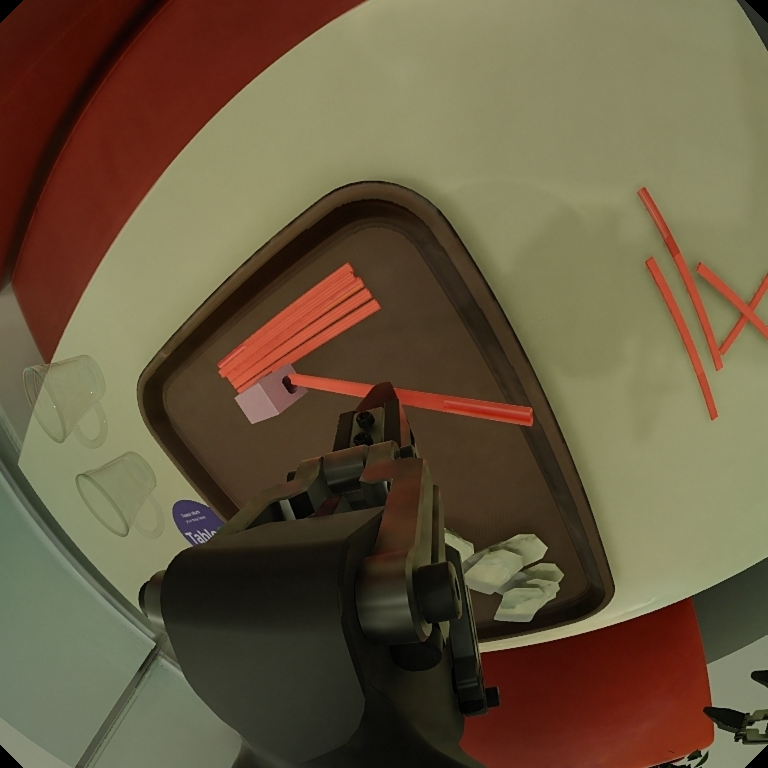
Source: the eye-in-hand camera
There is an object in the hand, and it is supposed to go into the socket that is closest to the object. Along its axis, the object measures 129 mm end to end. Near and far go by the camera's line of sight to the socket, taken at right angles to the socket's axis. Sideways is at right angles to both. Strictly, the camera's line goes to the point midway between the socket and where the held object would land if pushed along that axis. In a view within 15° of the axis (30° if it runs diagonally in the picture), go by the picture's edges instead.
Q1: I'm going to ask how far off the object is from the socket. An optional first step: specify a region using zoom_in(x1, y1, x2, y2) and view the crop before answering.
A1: zoom_in(250, 320, 350, 420)
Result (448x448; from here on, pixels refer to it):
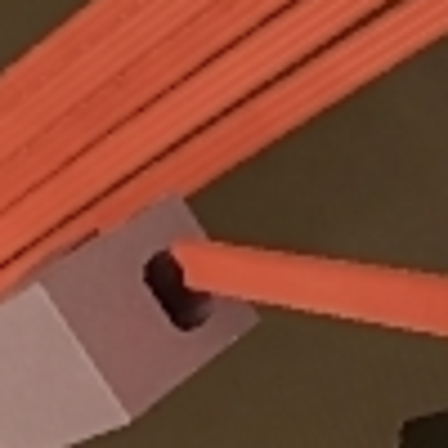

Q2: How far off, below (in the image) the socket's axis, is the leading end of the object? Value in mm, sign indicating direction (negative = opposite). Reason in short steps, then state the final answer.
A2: Leading end at (187, 263), socket at (179, 289)
Gap along the axis ≈ 5.5 mm
Pushed straight in, it lands at (167, 273)
Its miss has a component of 19.3 px up in the image
Scale that way ≈ 8.07 px/mm
Offset = 19.3 / 8.07 = 2.4 mm
Answer: -2.4

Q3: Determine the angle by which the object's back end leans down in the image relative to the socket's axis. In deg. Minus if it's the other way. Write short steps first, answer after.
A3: Leading end at (187, 263)
30 mm back along its center line: (342, 289)
If it were straight, that would be at (313, 199)
The difference has a component of 93.8 px down in the image
At about 9.39 px/mm, that's 93.8 / 9.39 = 10.0 mm
Its back end leans asin(10.0 / 30) = 19° that way, so its leading end points up in the image
Answer: 19

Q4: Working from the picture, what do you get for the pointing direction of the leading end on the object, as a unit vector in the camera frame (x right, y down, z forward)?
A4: [-0.74, -0.10, 0.66]

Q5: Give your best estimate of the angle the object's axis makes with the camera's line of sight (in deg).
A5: 34

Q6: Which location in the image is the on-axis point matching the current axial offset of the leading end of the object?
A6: (199, 279)
